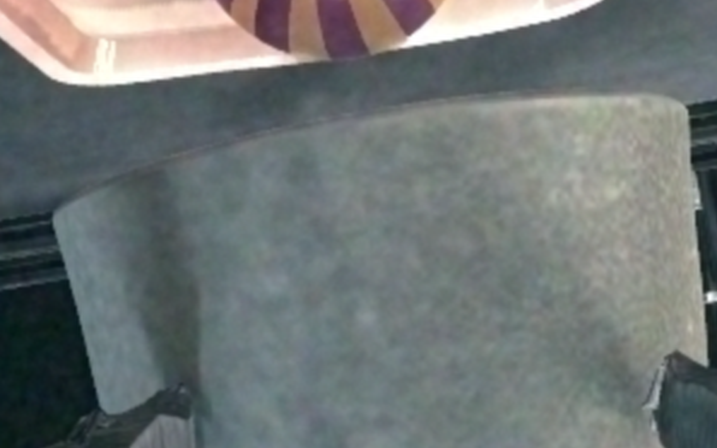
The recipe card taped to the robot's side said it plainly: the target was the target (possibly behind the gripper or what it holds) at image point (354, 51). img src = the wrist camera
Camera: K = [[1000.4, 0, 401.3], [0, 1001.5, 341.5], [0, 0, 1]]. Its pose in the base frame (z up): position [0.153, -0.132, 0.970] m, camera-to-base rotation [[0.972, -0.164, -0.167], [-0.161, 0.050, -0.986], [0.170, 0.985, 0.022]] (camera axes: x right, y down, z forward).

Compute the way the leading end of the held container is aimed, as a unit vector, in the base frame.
[0.01, 0.00, -1.00]
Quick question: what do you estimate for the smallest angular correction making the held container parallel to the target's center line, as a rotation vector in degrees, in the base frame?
[0, 0, 0]
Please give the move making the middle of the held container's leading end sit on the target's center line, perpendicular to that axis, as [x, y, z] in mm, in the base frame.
[-0.2, -1.6, 0.0]
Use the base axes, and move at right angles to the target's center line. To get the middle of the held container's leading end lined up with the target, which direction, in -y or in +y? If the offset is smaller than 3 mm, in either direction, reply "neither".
neither
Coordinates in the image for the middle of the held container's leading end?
(374, 170)
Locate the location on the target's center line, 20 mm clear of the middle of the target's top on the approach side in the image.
(371, 149)
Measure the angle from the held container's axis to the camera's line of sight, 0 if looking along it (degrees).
81
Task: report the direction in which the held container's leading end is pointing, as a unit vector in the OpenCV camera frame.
[-0.16, -0.99, -0.02]
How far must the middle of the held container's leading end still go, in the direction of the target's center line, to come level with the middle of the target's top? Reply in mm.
25 mm
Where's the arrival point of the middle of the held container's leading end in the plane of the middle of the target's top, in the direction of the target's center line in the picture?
(353, 49)
